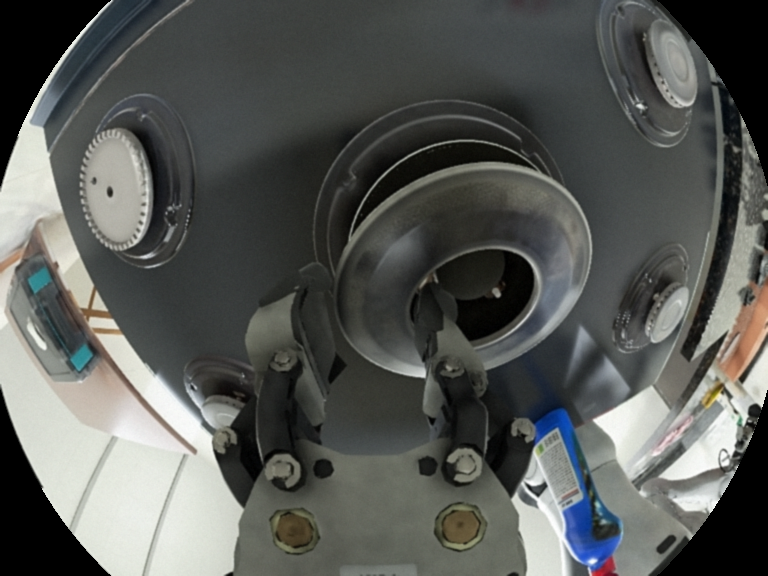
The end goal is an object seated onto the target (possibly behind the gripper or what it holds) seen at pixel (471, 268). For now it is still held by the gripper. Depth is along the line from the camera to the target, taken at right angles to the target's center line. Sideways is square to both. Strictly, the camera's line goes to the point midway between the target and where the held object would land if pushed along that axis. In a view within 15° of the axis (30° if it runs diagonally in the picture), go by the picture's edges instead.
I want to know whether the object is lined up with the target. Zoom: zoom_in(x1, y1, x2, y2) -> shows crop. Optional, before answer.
zoom_in(210, 50, 640, 480)
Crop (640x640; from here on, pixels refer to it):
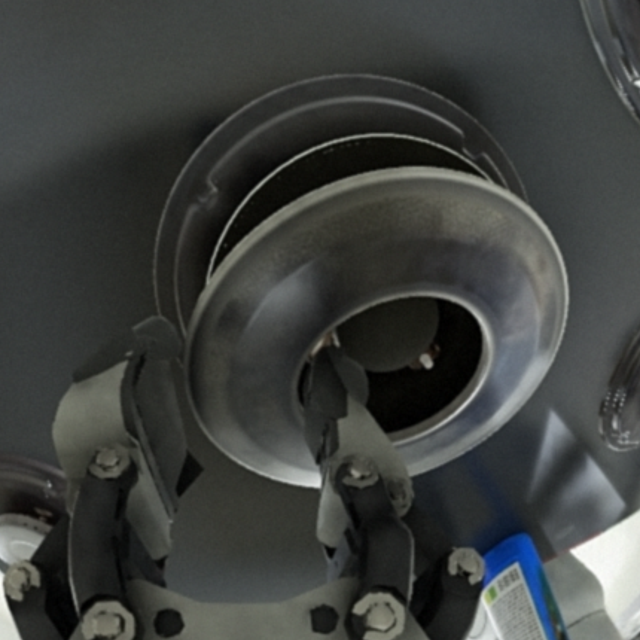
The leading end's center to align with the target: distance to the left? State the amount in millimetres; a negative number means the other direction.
-7.6
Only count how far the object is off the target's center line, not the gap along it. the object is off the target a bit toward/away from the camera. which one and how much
away, 4.4 mm
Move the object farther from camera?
No
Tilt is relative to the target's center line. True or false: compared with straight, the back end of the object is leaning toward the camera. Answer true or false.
false
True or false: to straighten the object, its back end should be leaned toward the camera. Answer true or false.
true
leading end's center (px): [394, 373]
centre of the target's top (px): [389, 325]
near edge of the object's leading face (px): [274, 212]
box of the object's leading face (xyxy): [182, 166, 563, 483]
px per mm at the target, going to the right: 2.7
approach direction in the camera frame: [-0.02, -0.48, 0.87]
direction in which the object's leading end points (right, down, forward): [-0.05, -0.65, 0.76]
